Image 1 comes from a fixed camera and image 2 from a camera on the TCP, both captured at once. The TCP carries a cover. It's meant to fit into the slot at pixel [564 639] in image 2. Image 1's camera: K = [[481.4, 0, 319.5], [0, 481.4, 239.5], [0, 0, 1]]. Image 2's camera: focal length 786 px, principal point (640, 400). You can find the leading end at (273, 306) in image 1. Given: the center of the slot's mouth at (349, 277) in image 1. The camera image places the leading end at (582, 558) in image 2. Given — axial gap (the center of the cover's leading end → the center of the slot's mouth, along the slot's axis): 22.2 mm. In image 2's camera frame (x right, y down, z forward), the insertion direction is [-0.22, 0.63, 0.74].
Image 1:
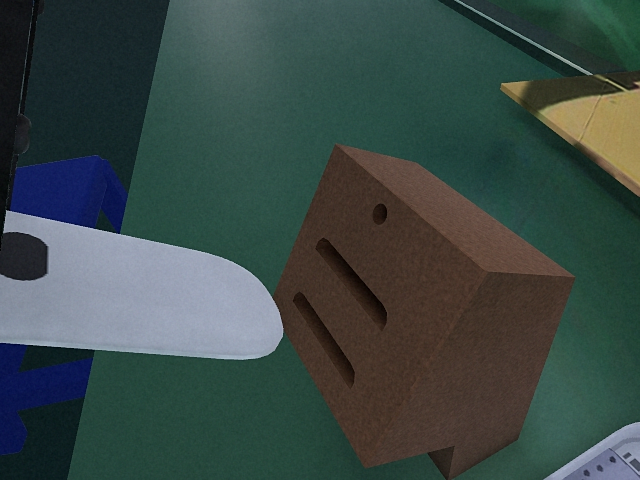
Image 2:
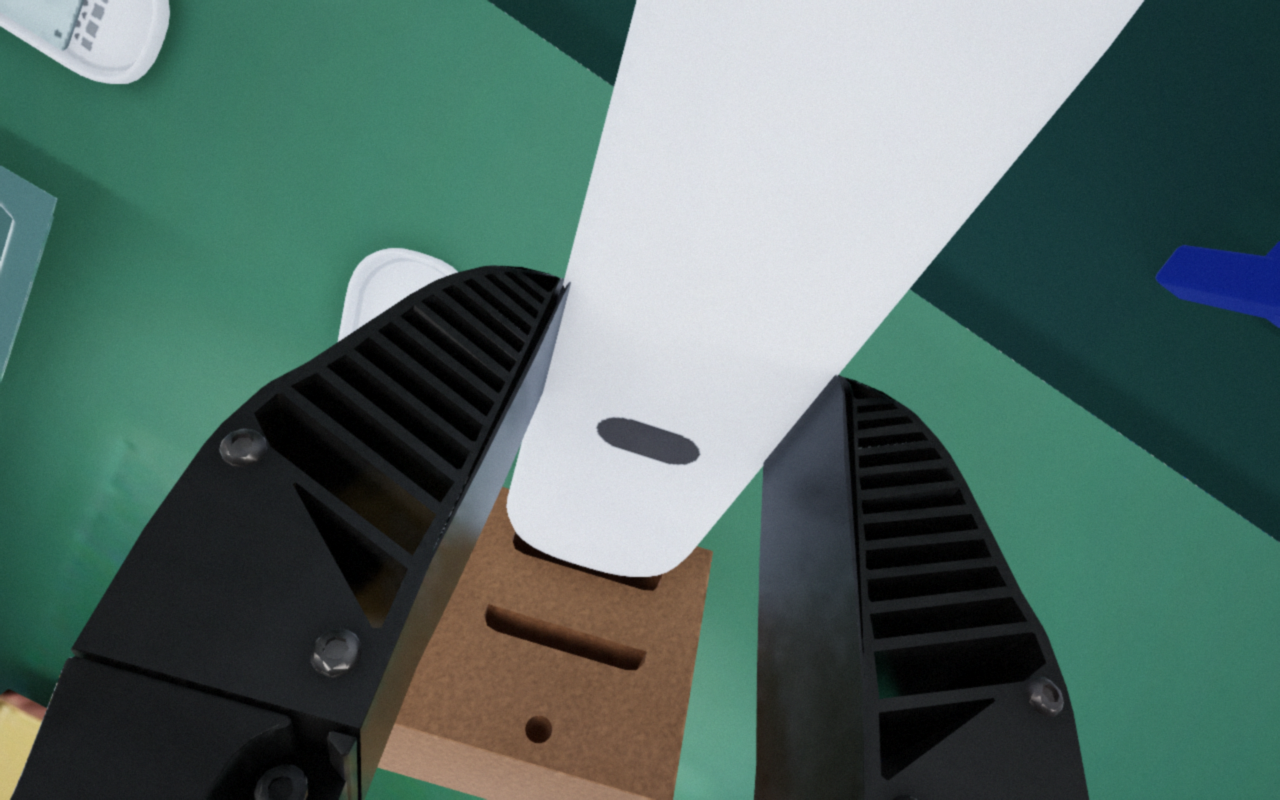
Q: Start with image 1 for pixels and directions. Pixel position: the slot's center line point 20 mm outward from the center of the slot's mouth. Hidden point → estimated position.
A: (289, 275)
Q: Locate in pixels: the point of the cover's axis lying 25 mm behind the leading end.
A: (184, 292)
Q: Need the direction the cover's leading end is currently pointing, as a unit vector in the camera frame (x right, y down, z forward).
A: [0.79, 0.21, 0.58]
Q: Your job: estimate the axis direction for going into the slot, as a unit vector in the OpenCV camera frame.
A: [0.82, 0.08, 0.57]
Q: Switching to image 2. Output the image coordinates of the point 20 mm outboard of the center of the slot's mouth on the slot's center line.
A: (578, 601)
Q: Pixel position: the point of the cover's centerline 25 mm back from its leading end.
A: (606, 512)
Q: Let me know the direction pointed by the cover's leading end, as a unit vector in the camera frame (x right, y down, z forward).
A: [-0.25, 0.52, 0.82]
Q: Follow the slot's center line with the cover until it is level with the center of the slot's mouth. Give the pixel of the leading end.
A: (567, 602)
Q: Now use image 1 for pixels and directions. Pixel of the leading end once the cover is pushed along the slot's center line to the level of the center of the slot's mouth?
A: (340, 306)
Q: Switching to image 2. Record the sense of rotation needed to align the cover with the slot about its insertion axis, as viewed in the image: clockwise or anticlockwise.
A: clockwise
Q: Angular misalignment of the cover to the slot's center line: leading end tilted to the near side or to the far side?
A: Far side
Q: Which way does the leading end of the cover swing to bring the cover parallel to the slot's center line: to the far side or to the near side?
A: Near side
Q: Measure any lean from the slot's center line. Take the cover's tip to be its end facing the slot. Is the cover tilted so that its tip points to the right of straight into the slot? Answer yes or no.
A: no
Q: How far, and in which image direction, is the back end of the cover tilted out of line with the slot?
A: 3° to the right
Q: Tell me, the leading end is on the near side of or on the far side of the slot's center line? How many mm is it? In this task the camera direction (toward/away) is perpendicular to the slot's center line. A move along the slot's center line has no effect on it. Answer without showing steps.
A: 8.9 mm to the far side
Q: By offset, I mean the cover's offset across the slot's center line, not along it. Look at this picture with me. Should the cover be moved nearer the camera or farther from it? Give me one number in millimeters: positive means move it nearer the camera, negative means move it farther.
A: +8.9 mm
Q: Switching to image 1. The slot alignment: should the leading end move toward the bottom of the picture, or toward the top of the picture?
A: Up
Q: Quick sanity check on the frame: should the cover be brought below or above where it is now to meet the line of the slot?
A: Above
